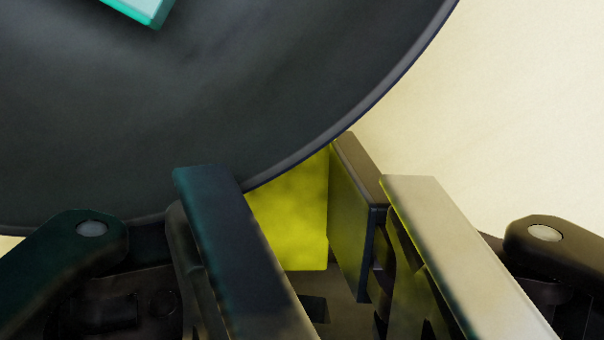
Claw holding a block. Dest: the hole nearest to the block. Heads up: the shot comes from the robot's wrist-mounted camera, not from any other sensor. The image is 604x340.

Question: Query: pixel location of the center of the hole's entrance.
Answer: [260, 303]
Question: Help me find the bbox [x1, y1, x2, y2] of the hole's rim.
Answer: [190, 283, 331, 324]
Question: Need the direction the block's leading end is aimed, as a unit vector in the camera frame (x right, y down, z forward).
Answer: [-0.05, 0.99, 0.10]
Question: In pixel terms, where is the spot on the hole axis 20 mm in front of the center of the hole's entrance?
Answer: [265, 215]
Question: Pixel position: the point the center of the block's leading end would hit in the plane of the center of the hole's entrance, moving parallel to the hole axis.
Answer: [260, 293]
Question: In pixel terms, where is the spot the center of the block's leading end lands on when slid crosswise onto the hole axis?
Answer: [262, 270]
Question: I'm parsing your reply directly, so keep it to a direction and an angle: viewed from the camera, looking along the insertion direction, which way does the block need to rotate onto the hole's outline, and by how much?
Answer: clockwise 17°
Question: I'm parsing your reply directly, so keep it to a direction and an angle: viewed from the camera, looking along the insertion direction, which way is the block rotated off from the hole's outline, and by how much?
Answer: counterclockwise 17°
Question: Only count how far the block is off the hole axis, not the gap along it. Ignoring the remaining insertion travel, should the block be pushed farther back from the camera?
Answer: No.
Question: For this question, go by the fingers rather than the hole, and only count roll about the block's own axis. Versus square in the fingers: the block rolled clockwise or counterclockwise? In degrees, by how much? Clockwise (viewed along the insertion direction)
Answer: 7° counterclockwise
